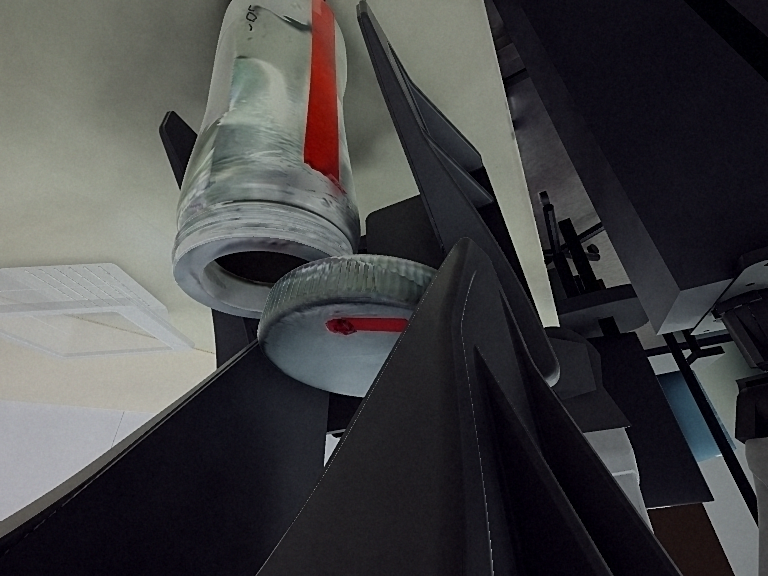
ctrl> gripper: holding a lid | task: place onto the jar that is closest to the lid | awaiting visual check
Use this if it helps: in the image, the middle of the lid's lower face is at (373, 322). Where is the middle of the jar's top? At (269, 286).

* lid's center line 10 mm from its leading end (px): (370, 359)
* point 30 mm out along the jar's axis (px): (260, 403)
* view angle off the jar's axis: 61°
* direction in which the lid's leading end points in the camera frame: [0.06, -0.80, 0.60]
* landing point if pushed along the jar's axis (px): (370, 279)
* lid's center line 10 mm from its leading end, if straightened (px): (376, 361)
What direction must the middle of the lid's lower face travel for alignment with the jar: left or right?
left
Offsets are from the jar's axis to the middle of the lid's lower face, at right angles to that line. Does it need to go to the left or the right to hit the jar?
left
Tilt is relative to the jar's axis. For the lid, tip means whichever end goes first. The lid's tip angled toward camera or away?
away
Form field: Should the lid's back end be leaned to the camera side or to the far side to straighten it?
The back end should be leaned 7° to the far side.
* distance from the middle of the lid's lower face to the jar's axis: 26.9 mm
